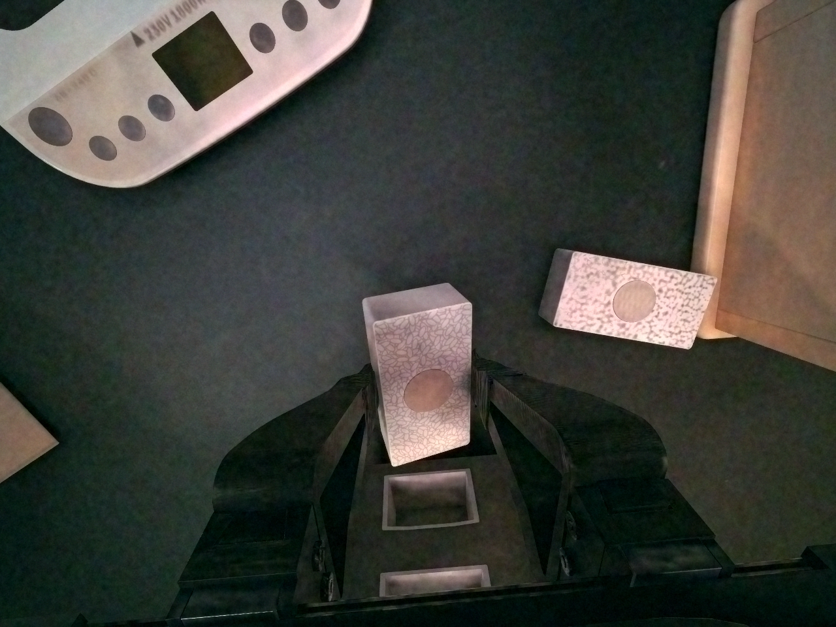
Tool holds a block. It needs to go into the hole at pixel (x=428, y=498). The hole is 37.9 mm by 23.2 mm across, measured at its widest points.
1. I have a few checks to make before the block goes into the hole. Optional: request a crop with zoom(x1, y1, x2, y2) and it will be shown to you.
zoom(330, 247, 710, 627)
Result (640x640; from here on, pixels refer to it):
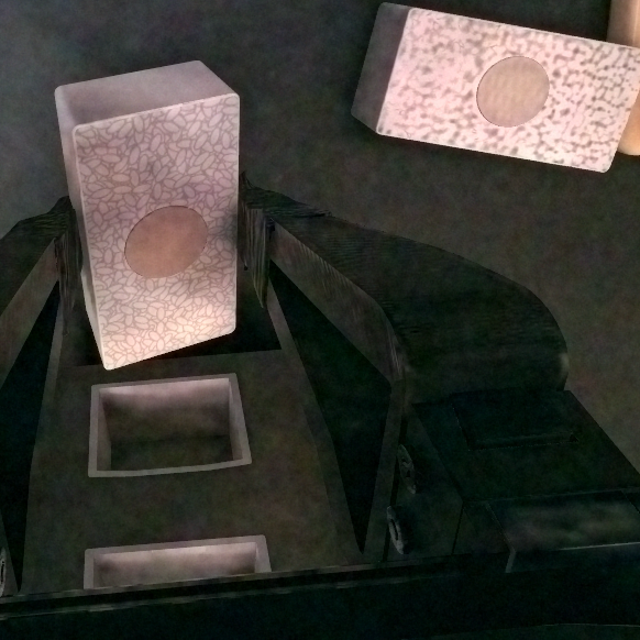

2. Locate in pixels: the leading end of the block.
[159, 322]

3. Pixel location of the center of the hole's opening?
[166, 423]

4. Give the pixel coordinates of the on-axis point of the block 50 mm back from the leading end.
[147, 167]

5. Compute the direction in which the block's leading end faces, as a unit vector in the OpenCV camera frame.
[0.06, 0.89, 0.46]

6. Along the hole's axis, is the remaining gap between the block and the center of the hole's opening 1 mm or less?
no

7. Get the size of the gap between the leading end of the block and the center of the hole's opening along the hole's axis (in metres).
0.0234 m

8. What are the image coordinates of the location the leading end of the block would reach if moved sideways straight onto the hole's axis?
[161, 373]

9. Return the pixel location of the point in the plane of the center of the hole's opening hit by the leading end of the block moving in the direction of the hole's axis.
[164, 372]

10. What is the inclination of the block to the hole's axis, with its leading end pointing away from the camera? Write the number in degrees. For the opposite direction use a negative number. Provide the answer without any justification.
-7

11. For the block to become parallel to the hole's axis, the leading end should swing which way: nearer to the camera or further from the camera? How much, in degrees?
further, 7 degrees

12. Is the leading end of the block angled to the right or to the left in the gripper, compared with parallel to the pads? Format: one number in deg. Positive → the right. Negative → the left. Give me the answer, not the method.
+1

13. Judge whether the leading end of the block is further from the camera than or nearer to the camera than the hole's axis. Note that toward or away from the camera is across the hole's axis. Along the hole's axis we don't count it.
further

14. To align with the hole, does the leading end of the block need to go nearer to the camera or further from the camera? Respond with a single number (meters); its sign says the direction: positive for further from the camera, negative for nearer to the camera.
-0.0149

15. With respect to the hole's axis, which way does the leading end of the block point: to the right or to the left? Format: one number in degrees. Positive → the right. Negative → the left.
-1

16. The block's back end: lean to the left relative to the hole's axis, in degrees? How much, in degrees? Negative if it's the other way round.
-1

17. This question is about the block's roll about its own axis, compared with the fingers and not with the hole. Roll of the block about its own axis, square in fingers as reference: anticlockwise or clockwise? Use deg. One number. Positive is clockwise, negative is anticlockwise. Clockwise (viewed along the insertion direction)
-15

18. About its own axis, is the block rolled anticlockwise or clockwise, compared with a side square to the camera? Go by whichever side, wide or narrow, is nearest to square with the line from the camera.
anticlockwise

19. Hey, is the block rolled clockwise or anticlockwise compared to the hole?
anticlockwise
